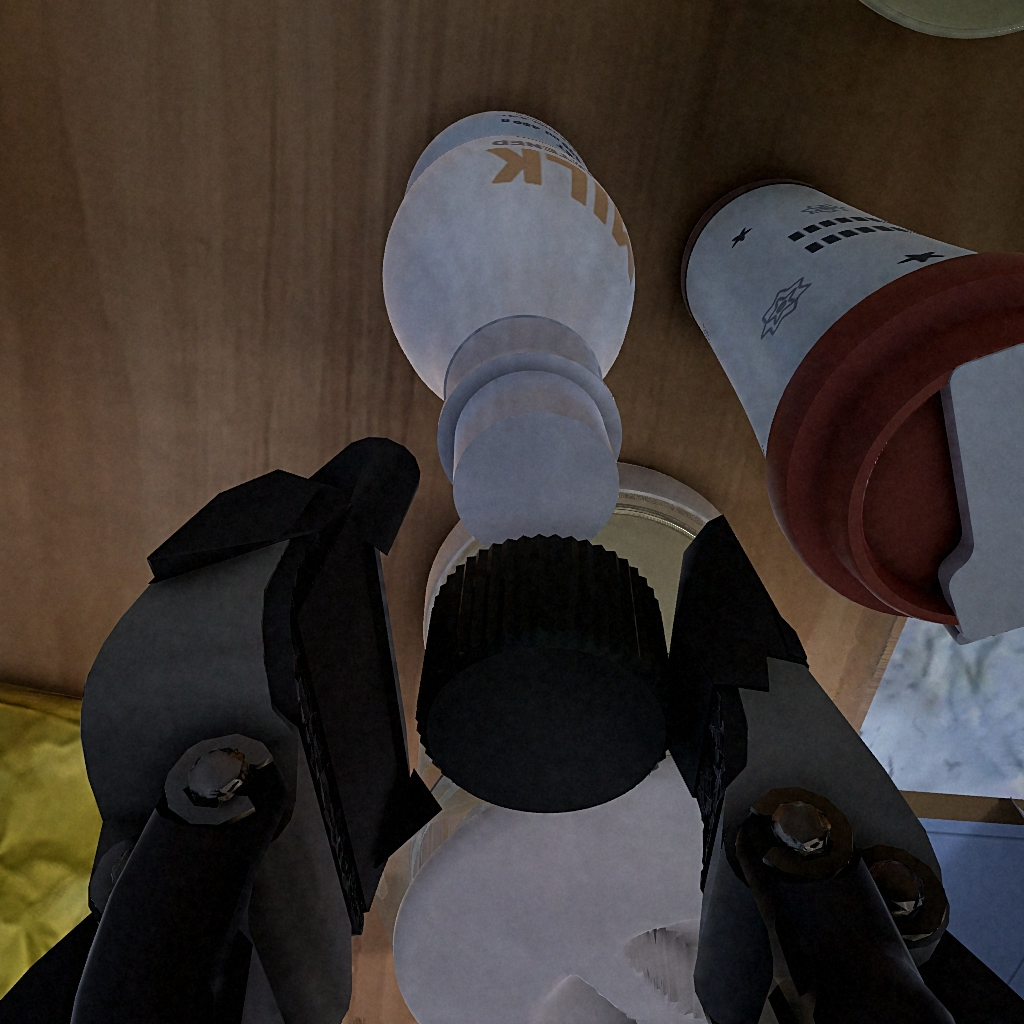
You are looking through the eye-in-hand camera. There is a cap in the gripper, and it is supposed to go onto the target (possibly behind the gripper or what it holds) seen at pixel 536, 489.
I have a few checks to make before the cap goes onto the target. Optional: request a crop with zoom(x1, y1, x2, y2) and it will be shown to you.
zoom(320, 310, 830, 820)
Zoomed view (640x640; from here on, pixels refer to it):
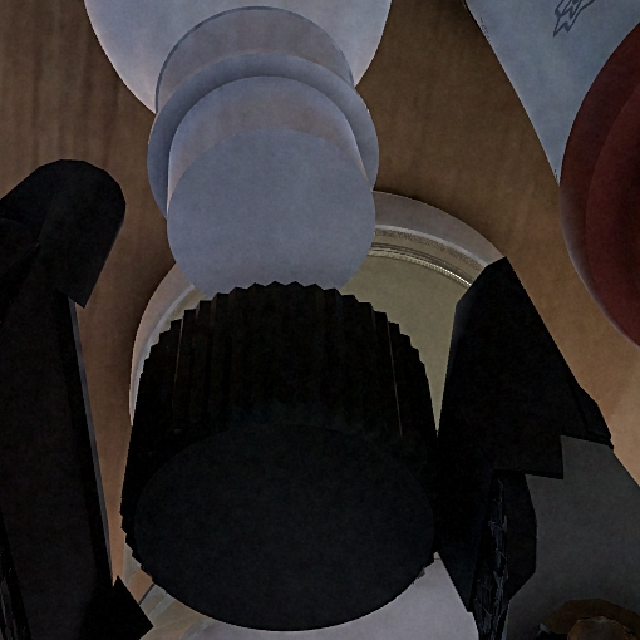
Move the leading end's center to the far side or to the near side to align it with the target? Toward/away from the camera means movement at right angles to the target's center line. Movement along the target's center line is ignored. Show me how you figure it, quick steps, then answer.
Leading end at (283,398), target at (271,225)
Gap along the axis ≈ 25.2 mm
Pushed straight on, it lands at (269,280)
Its miss has a component of 54.4 px to the far side
Scale that way ≈ 6.91 px/mm
Offset = 54.4 / 6.91 = 7.9 mm
Final answer: Near side
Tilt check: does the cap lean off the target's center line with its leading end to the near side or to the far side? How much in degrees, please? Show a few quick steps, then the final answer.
If it were straight, the cap would be seen about 37° from end-on
It's seen about 41° from end-on
Its tail end leans 41 - 37 = 4° to the far side, so its leading end points to the near side
Final answer: Near side, 4°
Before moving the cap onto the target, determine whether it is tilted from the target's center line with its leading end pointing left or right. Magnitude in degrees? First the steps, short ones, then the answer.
Leading end at (283,398)
10 mm back along its center line: (283,463)
If it were straight, that would be at (290,457)
The difference has a component of 7.8 px left
At about 9.87 px/mm, that's 7.8 / 9.87 = 0.8 mm
Its tail end leans asin(0.8 / 10) = 5° that way, so its leading end points right
Final answer: Right, 5°
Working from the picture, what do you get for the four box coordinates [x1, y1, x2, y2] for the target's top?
[166, 127, 375, 313]
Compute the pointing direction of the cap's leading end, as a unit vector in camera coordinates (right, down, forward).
[0.03, -0.56, 0.83]
